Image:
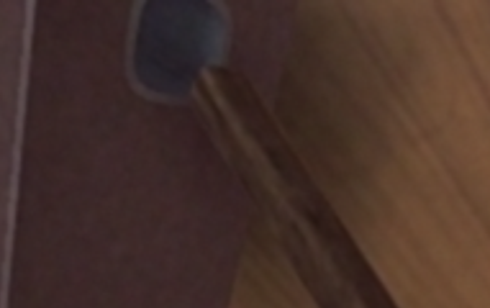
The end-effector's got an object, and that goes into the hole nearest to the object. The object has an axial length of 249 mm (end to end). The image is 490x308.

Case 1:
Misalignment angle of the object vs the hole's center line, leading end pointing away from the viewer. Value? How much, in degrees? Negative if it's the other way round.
8
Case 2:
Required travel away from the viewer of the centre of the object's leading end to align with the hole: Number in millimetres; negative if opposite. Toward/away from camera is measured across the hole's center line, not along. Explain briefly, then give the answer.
Leading end at (217, 87), hole at (180, 46)
Gap along the axis ≈ 11.0 mm
Pushed straight in, it lands at (145, 41)
Its miss has a component of 34.4 px toward the viewer
Scale that way ≈ 8.29 px/mm
Offset = 34.4 / 8.29 = 4.1 mm
So: 4.1
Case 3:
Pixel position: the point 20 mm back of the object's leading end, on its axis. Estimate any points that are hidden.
(302, 218)
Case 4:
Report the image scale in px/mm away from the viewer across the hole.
8.0
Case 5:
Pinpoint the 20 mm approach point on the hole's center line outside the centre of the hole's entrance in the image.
(310, 128)
